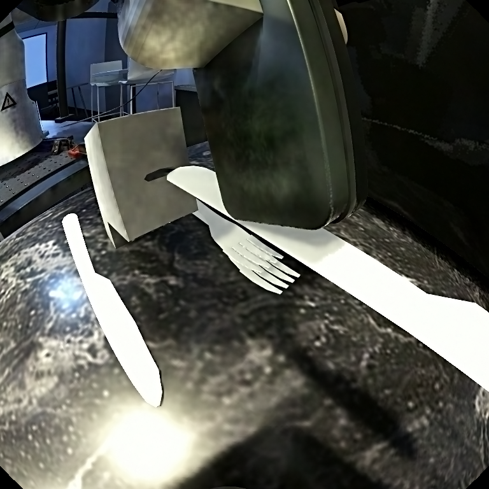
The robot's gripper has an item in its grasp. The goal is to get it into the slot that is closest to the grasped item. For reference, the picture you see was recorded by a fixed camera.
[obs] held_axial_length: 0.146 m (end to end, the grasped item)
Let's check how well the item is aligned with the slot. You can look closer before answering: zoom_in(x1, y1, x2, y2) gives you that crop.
zoom_in(60, 90, 220, 250)
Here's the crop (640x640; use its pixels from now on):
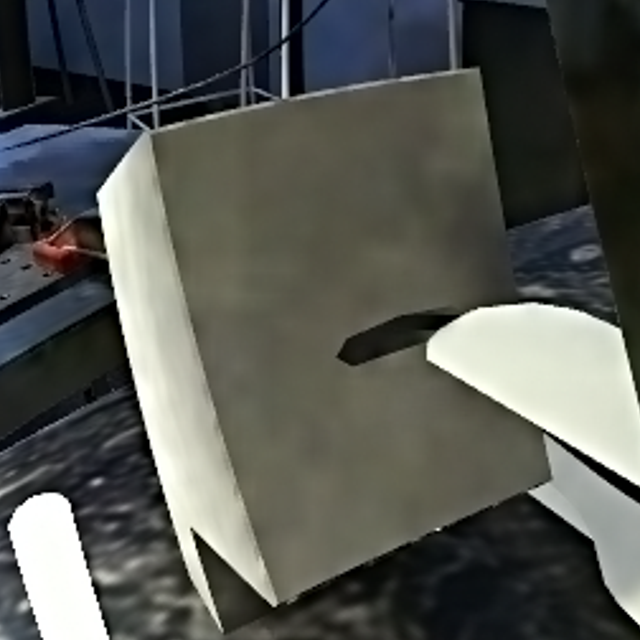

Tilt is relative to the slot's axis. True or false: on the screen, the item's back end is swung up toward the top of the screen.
False

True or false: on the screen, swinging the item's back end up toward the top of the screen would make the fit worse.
False

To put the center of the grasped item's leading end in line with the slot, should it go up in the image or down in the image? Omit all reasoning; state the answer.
Down

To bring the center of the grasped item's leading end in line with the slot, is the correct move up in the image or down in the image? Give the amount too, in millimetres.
Down, 1.5 mm

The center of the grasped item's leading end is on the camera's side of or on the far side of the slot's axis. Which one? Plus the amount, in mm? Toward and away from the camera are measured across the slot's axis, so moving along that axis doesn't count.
Camera's side, 3.5 mm

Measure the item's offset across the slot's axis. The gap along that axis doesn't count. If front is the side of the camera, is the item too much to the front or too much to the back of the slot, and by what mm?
Too much to the front, 3.5 mm.
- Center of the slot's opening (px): (402, 332)
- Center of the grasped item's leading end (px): (476, 318)
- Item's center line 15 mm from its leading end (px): (580, 367)
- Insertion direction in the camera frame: [-0.71, -0.28, 0.65]
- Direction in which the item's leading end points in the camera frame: [-0.66, -0.46, 0.60]
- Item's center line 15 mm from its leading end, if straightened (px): (590, 324)
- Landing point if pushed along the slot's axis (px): (371, 316)
